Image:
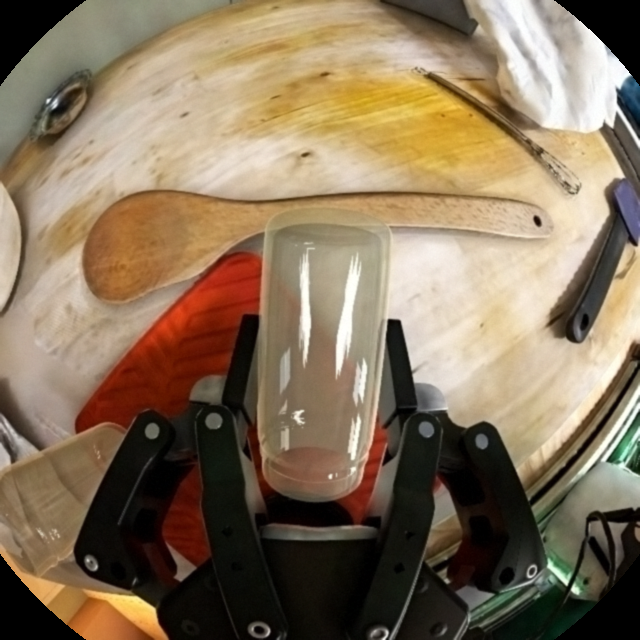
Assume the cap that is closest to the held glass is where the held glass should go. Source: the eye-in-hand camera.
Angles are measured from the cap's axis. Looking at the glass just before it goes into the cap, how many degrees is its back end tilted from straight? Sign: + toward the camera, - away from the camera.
+8.3°
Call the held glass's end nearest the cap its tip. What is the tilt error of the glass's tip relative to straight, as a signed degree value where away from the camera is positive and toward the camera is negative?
+8.3°
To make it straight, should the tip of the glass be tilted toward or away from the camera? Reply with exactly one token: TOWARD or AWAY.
TOWARD
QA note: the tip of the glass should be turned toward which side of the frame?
Left
